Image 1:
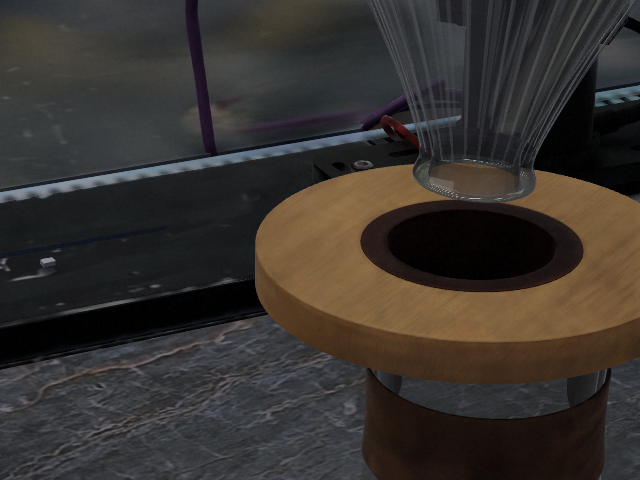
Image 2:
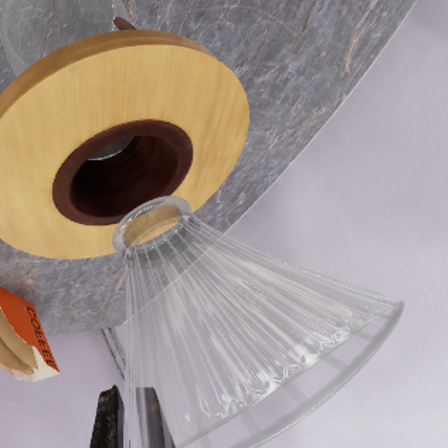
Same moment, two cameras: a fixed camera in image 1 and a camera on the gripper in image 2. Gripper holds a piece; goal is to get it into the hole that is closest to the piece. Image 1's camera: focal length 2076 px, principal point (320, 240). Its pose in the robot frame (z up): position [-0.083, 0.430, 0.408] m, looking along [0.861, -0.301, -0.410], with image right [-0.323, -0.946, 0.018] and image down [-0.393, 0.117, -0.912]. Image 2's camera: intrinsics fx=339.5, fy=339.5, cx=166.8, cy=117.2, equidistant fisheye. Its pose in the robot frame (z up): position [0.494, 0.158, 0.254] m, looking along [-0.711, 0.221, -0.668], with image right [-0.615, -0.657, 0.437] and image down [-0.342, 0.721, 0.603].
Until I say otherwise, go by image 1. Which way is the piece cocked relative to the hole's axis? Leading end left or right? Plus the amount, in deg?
left, 3°
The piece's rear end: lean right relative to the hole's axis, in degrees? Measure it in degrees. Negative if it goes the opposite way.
3
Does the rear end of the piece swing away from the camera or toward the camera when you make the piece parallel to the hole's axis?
toward
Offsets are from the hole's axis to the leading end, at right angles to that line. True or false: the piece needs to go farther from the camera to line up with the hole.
True
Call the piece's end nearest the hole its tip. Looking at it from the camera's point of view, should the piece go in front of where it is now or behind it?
behind
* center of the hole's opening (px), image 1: (471, 243)
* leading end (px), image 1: (473, 181)
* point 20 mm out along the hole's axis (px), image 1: (475, 176)
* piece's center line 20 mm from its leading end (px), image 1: (481, 111)
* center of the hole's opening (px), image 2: (126, 180)
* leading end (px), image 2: (151, 225)
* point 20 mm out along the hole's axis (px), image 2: (146, 218)
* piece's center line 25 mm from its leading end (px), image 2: (183, 277)
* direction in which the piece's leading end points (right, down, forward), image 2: [-0.47, -0.55, 0.69]
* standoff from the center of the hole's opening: 20.7 mm
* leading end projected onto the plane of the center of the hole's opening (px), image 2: (130, 186)
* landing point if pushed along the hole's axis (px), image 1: (470, 250)
